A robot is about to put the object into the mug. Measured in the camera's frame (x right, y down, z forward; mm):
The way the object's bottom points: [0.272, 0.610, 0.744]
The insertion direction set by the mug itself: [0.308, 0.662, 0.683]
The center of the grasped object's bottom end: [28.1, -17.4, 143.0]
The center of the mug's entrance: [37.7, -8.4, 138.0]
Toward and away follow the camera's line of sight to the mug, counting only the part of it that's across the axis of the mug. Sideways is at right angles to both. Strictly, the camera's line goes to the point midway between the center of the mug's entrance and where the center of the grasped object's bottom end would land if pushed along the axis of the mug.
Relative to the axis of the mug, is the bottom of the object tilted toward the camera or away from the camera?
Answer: Away

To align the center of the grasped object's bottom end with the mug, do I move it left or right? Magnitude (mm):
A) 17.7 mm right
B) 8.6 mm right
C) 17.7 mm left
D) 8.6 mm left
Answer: B

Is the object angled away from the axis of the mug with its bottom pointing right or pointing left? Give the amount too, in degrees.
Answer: 2° left

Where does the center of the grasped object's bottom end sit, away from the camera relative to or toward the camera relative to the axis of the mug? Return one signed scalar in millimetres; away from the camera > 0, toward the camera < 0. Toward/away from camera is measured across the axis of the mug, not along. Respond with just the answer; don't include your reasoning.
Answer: +9.7
